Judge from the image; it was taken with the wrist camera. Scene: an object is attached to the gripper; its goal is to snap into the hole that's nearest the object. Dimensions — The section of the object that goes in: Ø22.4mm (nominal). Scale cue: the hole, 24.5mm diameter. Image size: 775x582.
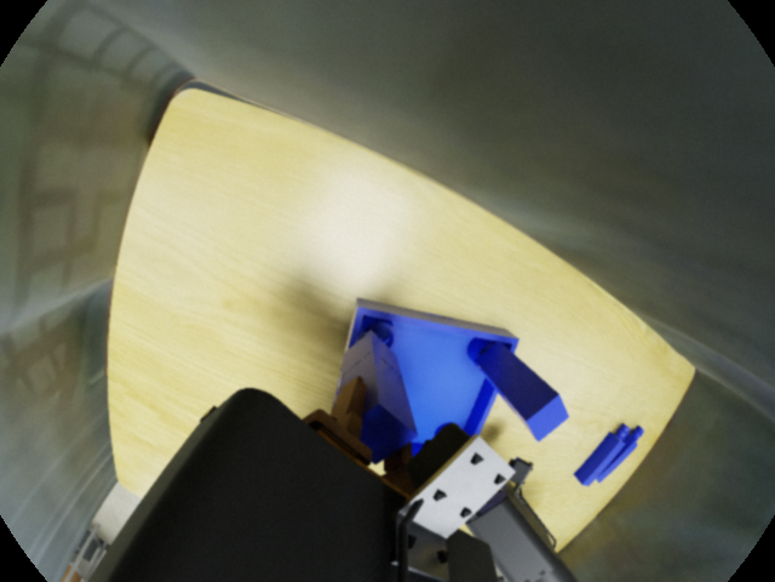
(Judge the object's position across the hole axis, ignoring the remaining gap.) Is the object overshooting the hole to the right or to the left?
left

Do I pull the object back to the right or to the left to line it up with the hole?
right

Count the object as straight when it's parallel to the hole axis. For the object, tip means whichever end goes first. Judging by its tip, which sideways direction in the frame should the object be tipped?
Left

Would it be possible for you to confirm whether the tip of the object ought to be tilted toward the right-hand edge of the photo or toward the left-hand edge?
It ought to be tilted toward the left-hand edge.

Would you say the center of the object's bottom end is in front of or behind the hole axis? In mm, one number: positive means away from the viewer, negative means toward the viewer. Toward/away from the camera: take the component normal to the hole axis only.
0

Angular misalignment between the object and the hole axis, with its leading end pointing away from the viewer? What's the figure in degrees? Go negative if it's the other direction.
0

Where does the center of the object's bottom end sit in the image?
(368, 342)

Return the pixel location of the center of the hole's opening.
(379, 339)

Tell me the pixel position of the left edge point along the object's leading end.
(357, 344)

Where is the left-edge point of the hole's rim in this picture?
(365, 342)

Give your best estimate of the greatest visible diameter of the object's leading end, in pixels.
24 px

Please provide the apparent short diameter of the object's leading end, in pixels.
22 px

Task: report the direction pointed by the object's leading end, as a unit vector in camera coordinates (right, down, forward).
[-0.09, -0.23, 0.97]

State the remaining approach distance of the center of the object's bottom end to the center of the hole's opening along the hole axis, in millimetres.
Unclear from this far: roughly 0 to 7 mm. A closer look would settle it.

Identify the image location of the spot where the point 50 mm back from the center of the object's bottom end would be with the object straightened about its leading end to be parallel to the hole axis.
(373, 369)

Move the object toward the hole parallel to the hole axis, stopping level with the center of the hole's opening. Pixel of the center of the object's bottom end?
(368, 342)
